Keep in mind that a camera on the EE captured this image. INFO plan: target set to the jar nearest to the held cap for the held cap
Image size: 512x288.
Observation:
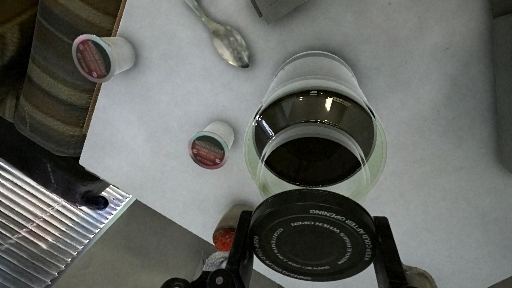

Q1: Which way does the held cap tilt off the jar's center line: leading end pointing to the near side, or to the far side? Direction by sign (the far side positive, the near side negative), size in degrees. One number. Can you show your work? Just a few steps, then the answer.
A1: If it were straight, the held cap would be seen about 44° from end-on
It's seen about 53° from end-on
Its tail end leans 53 - 44 = 9° to the far side, so its leading end points to the near side
Answer: -9
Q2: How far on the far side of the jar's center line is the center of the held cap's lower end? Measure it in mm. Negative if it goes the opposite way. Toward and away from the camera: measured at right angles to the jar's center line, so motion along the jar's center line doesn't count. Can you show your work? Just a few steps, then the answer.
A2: Leading end at (310, 232), jar at (310, 183)
Gap along the axis ≈ 10.3 mm
Pushed straight on, it lands at (310, 219)
Its miss has a component of 36.0 px to the far side
Scale that way ≈ 1.42 px/mm
Offset = 36.0 / 1.42 = 25.4 mm
Answer: 25.4
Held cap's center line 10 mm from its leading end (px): (310, 248)
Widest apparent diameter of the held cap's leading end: 127 px
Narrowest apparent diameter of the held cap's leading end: 79 px
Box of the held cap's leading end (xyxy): [249, 187, 376, 267]
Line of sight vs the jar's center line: 35°
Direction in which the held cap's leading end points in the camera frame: [0.16, -0.57, 0.81]
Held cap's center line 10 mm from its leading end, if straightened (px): (310, 246)
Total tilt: 8°
